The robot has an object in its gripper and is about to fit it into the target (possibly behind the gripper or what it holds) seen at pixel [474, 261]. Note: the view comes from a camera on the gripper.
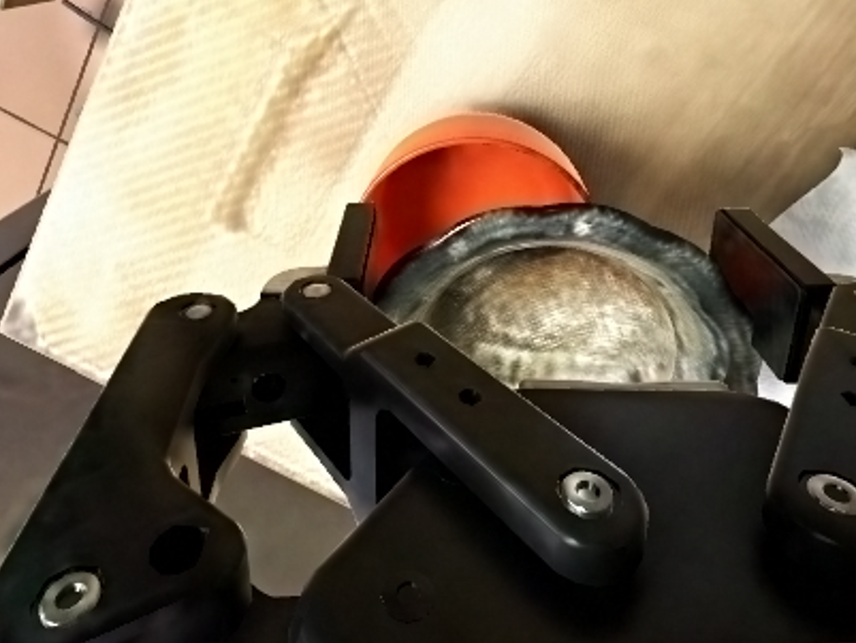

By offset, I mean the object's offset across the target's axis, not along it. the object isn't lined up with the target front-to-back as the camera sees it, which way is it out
back, away from the camera
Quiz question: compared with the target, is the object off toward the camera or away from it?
Away from it
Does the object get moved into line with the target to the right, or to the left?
left
